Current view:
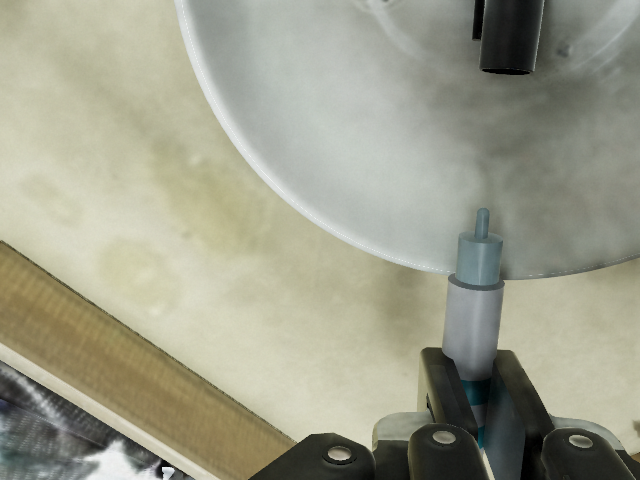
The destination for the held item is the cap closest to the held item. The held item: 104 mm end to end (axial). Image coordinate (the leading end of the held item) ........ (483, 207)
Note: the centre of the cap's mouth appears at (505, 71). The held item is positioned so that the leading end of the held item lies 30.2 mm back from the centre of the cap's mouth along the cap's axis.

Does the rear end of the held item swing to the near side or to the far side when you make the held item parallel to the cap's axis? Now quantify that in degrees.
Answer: 9.9 degrees to the near side

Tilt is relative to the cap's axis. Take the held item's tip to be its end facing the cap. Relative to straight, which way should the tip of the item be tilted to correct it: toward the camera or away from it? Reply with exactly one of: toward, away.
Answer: away

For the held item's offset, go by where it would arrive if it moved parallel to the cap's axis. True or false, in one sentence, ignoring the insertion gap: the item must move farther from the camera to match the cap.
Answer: True, it must move farther from the camera.

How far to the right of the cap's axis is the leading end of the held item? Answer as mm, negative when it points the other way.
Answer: -1.3

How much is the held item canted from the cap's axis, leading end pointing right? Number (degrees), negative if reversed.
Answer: -0.9
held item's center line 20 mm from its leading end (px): (475, 294)
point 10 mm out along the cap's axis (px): (500, 116)
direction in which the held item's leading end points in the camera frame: [0.03, -0.96, -0.29]
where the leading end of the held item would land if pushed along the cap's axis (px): (500, 62)
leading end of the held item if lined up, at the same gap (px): (490, 203)
